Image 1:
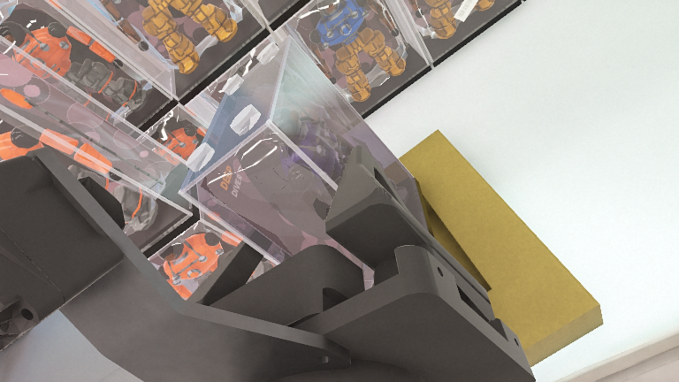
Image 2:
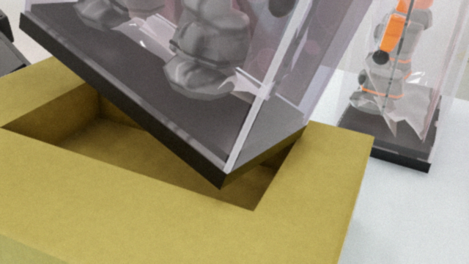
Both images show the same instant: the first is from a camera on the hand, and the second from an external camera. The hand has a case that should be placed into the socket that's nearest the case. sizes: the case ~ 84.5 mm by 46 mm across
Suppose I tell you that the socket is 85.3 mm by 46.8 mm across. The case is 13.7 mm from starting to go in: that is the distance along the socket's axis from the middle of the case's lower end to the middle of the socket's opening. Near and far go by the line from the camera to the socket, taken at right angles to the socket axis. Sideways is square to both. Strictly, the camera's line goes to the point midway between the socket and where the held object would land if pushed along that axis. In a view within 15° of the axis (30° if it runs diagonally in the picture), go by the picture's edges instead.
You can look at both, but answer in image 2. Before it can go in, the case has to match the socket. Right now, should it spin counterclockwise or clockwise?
counterclockwise

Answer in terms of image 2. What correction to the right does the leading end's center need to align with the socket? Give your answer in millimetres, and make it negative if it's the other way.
-2.2

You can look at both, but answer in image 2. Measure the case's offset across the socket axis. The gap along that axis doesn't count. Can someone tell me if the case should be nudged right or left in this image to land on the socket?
It should be nudged left.

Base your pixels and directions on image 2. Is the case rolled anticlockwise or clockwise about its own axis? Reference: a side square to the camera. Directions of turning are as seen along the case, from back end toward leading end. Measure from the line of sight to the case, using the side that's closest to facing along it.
clockwise

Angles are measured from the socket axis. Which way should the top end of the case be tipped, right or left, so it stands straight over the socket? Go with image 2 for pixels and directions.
It should be tipped left.

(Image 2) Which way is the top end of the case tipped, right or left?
It's tipped right.

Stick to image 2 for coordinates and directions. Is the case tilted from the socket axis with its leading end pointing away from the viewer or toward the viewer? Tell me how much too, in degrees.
away, 6°

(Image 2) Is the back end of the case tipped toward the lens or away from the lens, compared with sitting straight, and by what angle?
Toward the lens, 6°

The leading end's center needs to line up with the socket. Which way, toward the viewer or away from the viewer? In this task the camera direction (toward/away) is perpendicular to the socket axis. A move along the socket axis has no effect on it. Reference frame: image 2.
toward
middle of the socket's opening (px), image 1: [413, 251]
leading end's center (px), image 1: [396, 249]
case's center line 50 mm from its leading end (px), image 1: [339, 195]
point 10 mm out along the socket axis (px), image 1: [406, 244]
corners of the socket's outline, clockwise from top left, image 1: [354, 222], [412, 180], [491, 289], [414, 338]
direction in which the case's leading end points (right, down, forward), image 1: [0.63, 0.60, 0.49]
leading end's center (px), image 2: [163, 84]
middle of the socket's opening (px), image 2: [157, 129]
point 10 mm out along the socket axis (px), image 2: [156, 101]
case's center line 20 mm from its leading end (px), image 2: [180, 27]
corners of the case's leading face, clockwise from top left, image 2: [18, 27], [127, 17], [300, 137], [219, 190]
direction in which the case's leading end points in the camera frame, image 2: [-0.34, 0.78, 0.52]
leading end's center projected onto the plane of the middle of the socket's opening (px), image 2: [163, 121]
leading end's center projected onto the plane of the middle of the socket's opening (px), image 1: [406, 258]

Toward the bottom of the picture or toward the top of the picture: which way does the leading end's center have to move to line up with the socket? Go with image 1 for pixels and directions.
up

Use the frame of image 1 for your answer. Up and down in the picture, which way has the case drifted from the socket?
Down
